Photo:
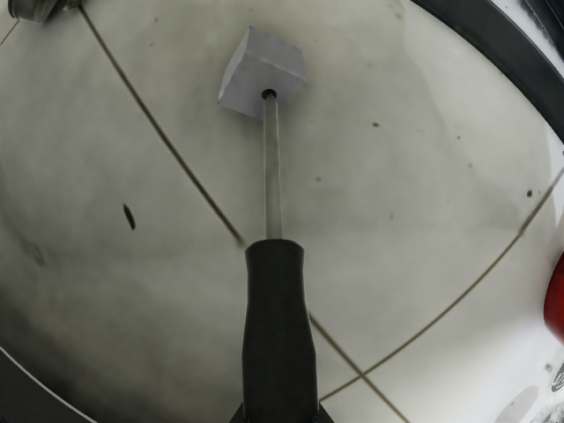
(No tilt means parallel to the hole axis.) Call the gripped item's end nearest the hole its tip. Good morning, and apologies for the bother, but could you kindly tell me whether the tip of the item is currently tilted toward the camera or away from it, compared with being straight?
Toward
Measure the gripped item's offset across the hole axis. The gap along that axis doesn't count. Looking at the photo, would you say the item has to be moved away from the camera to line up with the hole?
Yes
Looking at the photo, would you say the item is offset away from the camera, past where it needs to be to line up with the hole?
No
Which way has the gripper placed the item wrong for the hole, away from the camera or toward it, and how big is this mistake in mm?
Toward the camera, 1.9 mm.
